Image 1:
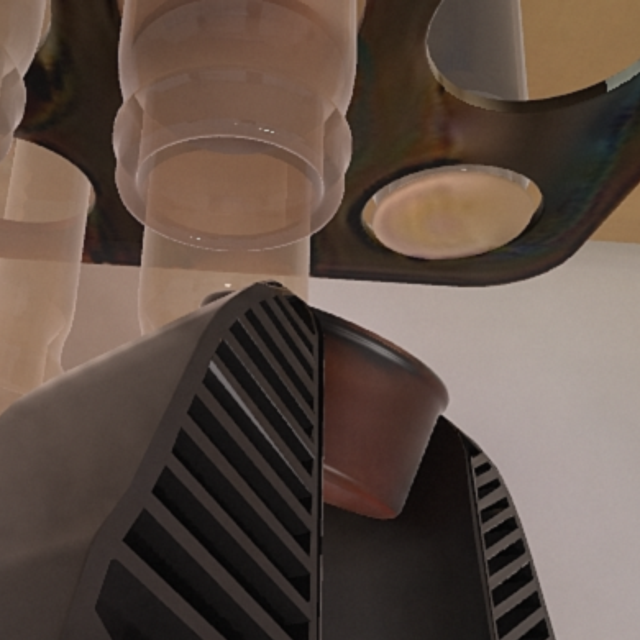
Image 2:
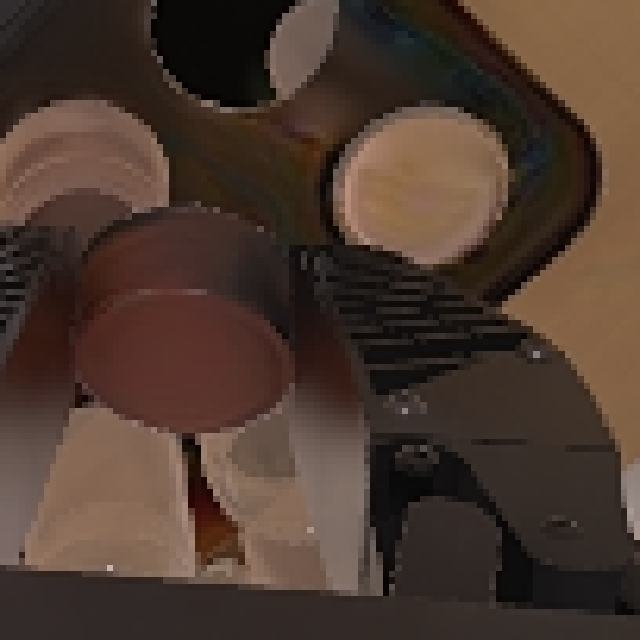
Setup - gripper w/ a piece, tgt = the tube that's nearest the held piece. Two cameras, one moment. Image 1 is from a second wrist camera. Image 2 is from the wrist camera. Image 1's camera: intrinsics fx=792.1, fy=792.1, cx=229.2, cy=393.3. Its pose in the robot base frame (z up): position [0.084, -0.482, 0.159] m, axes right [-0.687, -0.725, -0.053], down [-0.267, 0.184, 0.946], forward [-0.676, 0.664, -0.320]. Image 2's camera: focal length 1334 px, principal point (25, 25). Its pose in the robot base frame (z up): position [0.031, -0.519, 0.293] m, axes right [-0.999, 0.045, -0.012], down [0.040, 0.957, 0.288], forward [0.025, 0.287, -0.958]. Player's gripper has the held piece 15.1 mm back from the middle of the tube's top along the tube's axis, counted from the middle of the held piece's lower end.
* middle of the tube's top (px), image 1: (229, 199)
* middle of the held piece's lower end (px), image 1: (322, 352)
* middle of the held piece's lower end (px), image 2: (186, 282)
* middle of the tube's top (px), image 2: (85, 257)
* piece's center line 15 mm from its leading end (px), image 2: (181, 368)
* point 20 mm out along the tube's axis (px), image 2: (89, 323)
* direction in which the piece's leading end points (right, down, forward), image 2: [0.14, -0.60, 0.79]
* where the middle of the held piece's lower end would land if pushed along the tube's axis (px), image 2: (176, 235)
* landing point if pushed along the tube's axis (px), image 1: (324, 239)

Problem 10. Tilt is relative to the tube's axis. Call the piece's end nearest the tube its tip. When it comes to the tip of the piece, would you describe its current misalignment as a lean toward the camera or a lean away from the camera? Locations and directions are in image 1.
Toward

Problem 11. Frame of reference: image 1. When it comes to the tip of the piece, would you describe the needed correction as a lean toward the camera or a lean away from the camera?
Away

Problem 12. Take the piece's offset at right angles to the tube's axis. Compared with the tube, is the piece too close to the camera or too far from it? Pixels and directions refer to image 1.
Too far

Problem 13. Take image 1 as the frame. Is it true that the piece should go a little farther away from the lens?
No

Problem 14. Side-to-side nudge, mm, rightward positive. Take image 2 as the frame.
-14.1 mm
